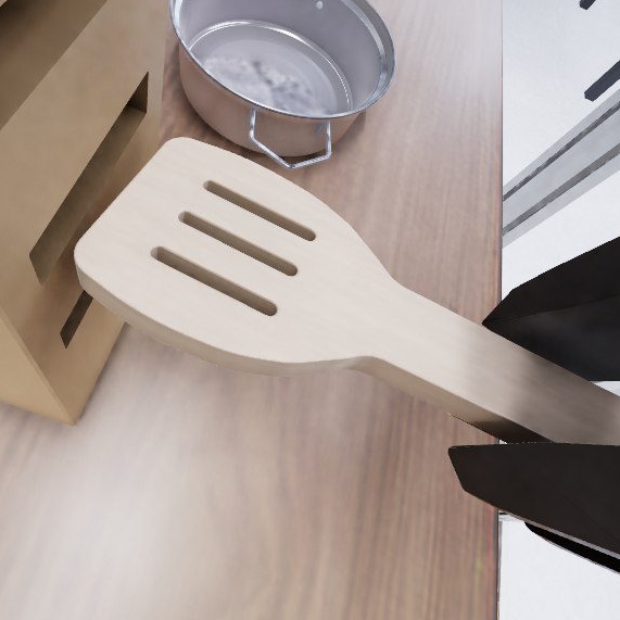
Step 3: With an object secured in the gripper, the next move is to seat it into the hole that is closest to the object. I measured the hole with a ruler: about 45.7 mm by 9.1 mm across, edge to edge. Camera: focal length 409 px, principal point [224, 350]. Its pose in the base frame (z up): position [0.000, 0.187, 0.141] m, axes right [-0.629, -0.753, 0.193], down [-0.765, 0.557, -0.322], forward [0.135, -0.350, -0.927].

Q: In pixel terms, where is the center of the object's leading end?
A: [123, 201]

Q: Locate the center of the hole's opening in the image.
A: [98, 170]

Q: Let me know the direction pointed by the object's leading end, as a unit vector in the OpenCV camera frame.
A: [-0.89, -0.45, 0.02]

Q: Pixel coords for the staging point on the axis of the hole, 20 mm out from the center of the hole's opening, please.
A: [205, 213]

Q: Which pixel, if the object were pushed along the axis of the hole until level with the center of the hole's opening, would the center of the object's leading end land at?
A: [104, 193]

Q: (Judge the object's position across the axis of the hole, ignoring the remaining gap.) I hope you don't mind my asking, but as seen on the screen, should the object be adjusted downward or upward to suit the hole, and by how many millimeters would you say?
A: Upward, 3 mm

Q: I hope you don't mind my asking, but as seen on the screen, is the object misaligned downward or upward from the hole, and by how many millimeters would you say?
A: Downward, 3 mm

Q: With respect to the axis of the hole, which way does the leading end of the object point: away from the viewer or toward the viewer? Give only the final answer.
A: away

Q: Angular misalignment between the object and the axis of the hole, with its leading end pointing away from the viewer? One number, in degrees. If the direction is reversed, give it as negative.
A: +6

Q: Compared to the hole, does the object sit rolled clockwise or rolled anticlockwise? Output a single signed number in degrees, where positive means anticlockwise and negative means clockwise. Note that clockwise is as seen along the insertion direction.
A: -3

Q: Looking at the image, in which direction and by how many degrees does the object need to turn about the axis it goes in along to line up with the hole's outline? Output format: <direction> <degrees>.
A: counterclockwise 3

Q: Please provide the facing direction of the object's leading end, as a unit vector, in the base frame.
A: [0.91, 0.41, -0.04]

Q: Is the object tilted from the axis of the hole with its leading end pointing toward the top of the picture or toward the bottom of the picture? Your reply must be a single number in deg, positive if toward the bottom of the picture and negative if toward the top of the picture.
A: -4

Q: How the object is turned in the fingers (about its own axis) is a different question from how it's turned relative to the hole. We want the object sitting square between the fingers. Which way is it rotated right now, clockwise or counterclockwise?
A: Right now it's rotated clockwise, by 10°.

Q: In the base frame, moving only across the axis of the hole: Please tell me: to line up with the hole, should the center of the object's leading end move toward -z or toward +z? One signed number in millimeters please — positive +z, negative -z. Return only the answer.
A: +7

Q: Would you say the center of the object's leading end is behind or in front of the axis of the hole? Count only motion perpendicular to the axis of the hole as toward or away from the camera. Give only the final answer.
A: behind

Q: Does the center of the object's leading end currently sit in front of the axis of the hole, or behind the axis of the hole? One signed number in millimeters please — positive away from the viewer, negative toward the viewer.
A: +6

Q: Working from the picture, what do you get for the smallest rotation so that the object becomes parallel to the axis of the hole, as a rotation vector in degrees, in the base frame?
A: [1, -2, 7]
